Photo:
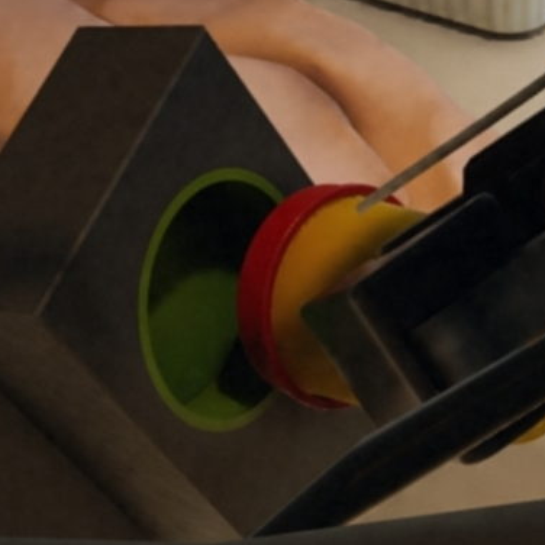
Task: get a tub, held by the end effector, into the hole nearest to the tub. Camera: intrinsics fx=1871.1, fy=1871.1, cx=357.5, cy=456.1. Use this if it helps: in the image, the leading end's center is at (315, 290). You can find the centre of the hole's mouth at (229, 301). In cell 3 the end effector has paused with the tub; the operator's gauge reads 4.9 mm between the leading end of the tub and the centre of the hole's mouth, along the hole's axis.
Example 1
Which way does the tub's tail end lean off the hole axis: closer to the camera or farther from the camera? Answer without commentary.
closer

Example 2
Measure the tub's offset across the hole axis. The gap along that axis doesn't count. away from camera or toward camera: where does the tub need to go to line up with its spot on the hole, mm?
toward camera, 20 mm

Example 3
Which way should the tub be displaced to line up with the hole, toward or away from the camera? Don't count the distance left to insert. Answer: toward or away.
toward

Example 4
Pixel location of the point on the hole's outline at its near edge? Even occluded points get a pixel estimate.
(147, 293)

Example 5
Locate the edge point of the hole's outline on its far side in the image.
(302, 307)

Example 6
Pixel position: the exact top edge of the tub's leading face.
(334, 183)

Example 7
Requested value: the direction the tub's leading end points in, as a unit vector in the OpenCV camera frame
[-0.69, -0.23, 0.68]

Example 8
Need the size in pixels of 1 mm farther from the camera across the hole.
3.4

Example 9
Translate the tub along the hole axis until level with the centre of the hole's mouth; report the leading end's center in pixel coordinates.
(296, 288)
